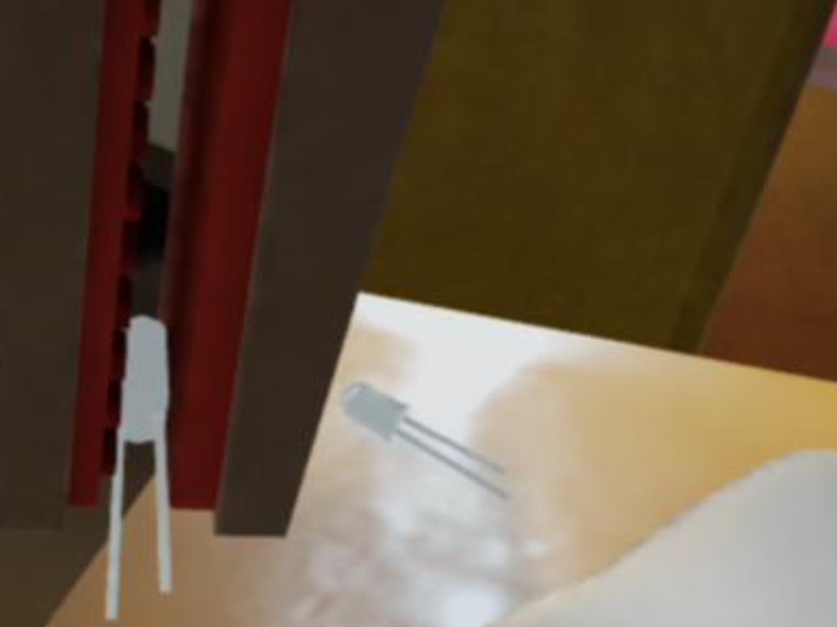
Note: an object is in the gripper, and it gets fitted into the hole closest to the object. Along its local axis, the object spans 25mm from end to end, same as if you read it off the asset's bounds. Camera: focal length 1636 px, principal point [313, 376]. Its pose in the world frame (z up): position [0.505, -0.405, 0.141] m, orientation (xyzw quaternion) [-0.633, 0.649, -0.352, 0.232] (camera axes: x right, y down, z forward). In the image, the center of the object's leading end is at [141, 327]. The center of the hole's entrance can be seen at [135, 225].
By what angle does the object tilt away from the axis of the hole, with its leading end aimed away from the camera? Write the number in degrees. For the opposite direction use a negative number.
-4

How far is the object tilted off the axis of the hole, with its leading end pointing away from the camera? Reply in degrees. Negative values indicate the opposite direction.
-4

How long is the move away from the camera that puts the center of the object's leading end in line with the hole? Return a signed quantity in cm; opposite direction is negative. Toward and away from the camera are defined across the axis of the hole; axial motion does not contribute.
0.6

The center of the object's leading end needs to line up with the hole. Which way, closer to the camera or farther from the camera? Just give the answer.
farther

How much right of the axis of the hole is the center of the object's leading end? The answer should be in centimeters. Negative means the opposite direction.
0.0

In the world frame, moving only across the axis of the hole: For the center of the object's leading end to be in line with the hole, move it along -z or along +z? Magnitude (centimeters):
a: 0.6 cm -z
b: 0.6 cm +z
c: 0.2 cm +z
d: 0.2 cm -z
a

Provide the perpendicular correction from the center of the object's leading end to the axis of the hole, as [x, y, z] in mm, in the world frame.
[0.0, -0.3, -6.4]

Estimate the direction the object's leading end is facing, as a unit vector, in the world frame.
[1.00, -0.02, 0.07]

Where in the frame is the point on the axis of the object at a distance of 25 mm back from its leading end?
[136, 612]

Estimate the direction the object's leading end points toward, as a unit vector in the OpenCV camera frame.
[-0.06, -0.71, 0.70]

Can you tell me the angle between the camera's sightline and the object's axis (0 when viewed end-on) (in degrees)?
43°

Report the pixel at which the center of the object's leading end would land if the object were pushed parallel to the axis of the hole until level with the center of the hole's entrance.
[138, 161]

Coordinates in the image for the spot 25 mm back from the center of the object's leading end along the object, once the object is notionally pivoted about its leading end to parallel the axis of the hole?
[146, 594]

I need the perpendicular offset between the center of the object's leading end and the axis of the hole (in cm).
0.6 cm

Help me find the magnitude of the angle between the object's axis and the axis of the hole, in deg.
4°
